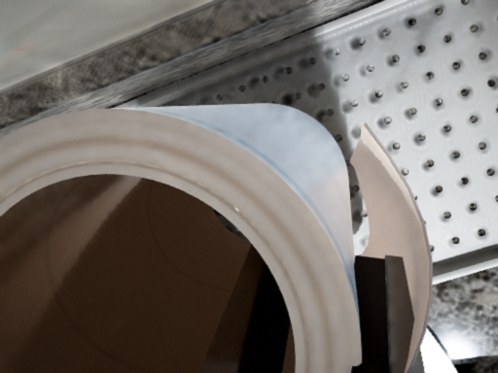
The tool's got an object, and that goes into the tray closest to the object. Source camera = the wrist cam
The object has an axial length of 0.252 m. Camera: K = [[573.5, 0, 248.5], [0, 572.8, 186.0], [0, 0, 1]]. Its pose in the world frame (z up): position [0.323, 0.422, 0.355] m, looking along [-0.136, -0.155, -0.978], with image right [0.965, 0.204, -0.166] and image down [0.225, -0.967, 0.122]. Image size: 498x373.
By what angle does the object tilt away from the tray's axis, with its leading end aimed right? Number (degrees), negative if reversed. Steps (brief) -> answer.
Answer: Leading end at (266, 187)
50 mm back along its center line: (254, 200)
If it were straight, that would be at (253, 199)
The difference has a component of 0.6 px right
At about 1.78 px/mm, that's 0.6 / 1.78 = 0.3 mm
Its rear end leans asin(0.3 / 50) = 0° that way
Answer: 0

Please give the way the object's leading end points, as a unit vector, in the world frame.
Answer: [-0.01, 0.01, -1.00]

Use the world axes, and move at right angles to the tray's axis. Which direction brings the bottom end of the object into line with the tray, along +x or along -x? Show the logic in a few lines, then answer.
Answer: Move right ≈ 12.9 mm, along [0.98, 0.21, 0.00]
Move toward the bottom of the picture ≈ 0.0 mm, along [0.21, -0.98, 0.00]
x: 12.9 × 0.98 + 0.0 × 0.21 = 12.6 mm
Answer: +x

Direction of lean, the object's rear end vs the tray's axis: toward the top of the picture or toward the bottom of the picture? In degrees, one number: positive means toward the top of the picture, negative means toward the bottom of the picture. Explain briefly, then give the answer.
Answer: Leading end at (266, 187)
50 mm back along its center line: (254, 200)
If it were straight, that would be at (253, 199)
The difference has a component of 1.2 px toward the bottom of the picture
At about 1.78 px/mm, that's 1.2 / 1.78 = 0.7 mm
Its rear end leans asin(0.7 / 50) = 1° that way, so its leading end points toward the top of the picture
Answer: -1

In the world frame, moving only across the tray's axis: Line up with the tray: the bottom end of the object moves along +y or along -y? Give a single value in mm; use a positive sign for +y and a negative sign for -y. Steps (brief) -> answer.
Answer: Move right ≈ 12.9 mm, along [0.98, 0.21, 0.00]
Move toward the bottom of the picture ≈ 0.0 mm, along [0.21, -0.98, 0.00]
y: 12.9 × 0.21 + 0.0 × -0.98 = 2.7 mm
Answer: 2.7

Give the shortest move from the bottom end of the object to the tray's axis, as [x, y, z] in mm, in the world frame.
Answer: [12.6, 2.6, 0.0]

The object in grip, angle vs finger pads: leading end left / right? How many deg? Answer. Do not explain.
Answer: 0°
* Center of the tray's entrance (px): (286, 187)
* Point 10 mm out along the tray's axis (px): (285, 189)
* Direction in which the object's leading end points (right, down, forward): [0.16, -0.14, 0.98]
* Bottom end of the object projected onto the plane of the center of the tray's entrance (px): (266, 187)
